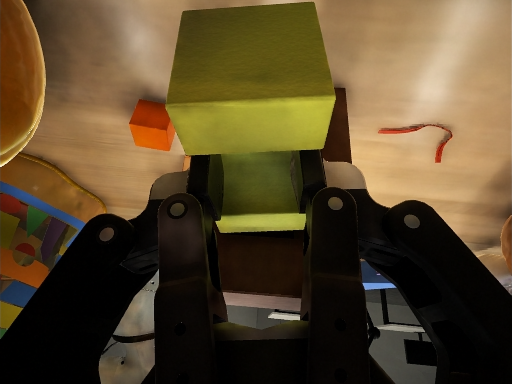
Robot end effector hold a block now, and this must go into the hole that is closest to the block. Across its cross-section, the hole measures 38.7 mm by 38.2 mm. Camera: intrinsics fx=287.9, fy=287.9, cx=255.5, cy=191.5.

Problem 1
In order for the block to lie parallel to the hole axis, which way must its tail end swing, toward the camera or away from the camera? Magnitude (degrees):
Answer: 0 degrees

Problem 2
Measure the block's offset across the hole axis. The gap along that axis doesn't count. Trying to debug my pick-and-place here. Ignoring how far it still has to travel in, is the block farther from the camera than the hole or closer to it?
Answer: Closer

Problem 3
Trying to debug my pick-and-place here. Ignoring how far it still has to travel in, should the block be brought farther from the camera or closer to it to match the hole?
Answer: Farther

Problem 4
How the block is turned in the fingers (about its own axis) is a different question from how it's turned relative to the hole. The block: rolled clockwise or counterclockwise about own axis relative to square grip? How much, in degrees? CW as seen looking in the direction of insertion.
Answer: 0 degrees

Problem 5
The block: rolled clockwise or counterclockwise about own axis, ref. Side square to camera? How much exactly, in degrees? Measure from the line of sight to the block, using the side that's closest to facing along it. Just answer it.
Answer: Clockwise, 3 degrees

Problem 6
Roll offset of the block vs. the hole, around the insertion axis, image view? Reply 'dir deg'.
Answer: ccw 6

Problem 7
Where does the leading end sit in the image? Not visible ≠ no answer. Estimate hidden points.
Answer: (260,194)

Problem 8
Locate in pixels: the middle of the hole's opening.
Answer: (261,200)

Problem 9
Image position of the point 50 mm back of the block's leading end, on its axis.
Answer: (253,120)

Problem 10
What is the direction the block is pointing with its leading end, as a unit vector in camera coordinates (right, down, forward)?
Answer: [0.06, 0.49, 0.87]

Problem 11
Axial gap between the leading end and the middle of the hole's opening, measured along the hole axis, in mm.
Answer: 9.8 mm

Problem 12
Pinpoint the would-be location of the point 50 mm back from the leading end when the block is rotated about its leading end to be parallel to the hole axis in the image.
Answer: (254,121)
